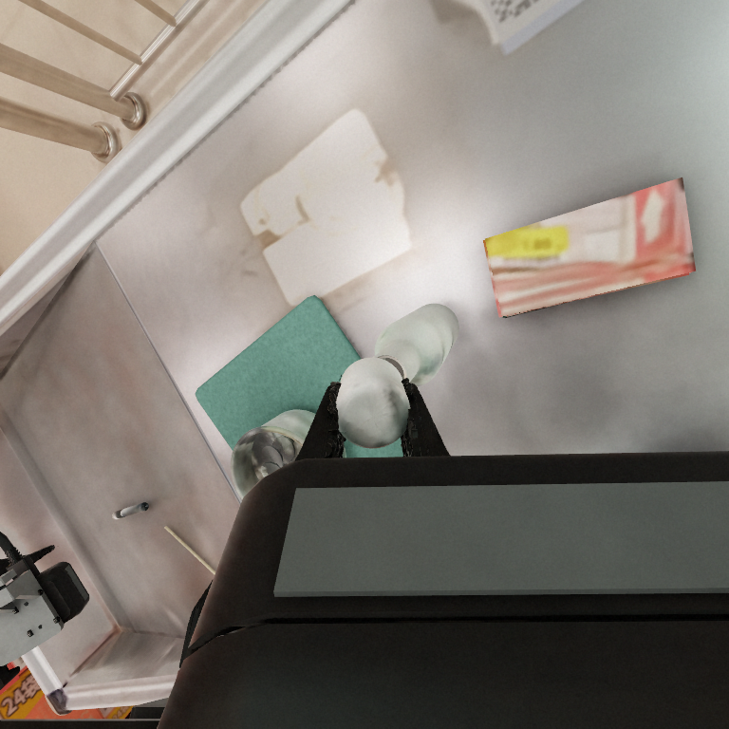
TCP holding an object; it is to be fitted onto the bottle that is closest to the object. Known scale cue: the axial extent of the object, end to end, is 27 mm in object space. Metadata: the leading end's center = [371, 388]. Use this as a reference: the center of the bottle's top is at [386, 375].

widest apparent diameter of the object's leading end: 64 px
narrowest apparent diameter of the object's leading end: 60 px
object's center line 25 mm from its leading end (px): [372, 414]
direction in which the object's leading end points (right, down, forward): [0.01, -0.26, 0.97]
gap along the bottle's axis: 20.0 mm
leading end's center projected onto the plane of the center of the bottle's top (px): [386, 374]
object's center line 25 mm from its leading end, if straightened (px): [347, 412]
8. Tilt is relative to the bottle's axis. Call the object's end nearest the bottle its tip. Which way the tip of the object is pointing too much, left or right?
It points too much to the left.
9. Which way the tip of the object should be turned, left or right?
It should be turned to the right.
